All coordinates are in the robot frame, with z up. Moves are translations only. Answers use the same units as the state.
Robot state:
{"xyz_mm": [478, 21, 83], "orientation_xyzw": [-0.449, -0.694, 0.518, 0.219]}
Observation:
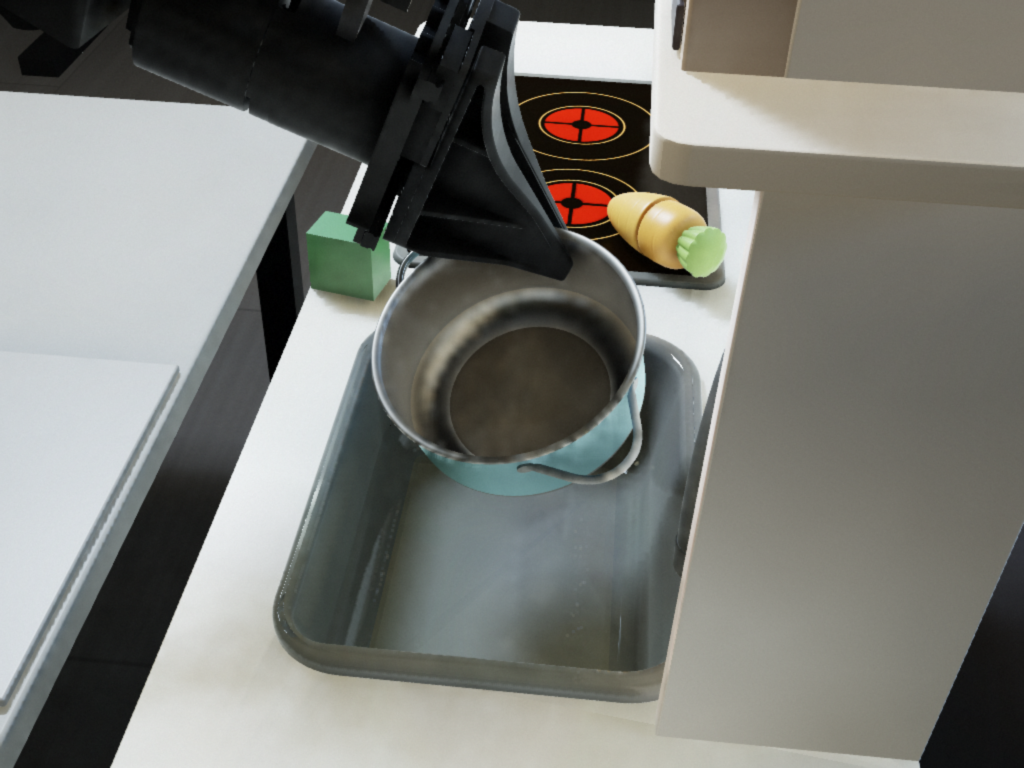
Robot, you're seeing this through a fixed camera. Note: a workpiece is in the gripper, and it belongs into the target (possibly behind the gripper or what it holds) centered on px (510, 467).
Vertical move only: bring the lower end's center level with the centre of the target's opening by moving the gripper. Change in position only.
[0, 0, -24]

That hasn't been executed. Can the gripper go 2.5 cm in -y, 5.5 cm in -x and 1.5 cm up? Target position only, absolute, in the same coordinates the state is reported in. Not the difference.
[423, -4, 98]
